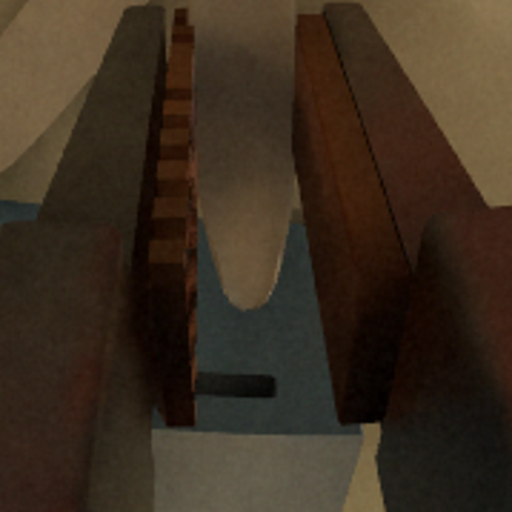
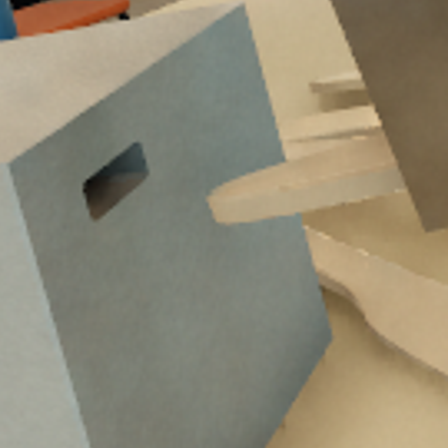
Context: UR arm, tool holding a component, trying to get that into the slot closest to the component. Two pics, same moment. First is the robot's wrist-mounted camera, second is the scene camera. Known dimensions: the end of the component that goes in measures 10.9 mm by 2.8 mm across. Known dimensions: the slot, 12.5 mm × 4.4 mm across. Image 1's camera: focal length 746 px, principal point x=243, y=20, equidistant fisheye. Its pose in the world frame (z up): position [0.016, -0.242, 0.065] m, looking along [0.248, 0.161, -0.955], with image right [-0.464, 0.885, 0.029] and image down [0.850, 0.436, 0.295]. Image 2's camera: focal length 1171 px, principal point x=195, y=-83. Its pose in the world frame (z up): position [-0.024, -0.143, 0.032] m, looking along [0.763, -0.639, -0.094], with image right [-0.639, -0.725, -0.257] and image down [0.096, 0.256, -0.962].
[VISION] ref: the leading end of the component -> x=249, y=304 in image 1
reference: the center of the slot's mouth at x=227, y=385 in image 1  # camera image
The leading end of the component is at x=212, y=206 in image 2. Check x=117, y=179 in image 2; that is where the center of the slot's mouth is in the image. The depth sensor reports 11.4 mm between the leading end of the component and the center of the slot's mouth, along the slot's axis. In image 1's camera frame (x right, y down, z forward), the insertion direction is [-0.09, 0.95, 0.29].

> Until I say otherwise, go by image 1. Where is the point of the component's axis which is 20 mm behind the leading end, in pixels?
x=245, y=174

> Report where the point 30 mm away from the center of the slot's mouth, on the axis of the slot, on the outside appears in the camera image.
x=250, y=187

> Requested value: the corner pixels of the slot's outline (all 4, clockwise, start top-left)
x=179, y=370, x=275, y=375, x=277, y=398, x=178, y=394

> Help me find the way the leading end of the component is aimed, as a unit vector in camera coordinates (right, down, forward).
[0.02, 0.92, 0.40]

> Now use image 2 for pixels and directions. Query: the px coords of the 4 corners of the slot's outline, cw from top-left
x=81, y=184, x=139, y=138, x=149, y=175, x=92, y=224

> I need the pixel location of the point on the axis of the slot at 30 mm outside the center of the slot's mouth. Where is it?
x=385, y=153

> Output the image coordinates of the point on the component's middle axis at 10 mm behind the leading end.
x=304, y=183

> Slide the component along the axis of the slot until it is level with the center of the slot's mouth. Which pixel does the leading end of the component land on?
x=117, y=214

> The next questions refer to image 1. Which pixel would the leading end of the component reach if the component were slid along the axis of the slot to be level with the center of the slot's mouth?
x=240, y=369

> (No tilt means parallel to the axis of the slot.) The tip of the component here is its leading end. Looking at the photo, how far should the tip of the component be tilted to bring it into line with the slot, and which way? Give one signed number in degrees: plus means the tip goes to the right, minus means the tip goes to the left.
-6°

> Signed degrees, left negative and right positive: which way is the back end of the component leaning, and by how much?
-6°

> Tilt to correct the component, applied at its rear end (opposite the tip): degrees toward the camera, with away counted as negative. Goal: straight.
-7°

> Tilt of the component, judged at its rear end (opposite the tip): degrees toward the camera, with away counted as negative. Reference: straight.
7°

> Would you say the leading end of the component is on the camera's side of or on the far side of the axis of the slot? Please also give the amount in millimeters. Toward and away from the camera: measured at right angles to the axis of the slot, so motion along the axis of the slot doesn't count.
3.3 mm to the far side

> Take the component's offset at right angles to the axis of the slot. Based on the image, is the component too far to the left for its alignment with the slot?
No

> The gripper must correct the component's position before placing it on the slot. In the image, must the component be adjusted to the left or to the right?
To the left

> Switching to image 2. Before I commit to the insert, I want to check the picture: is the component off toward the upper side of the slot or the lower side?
It's off toward the lower side in the picture.
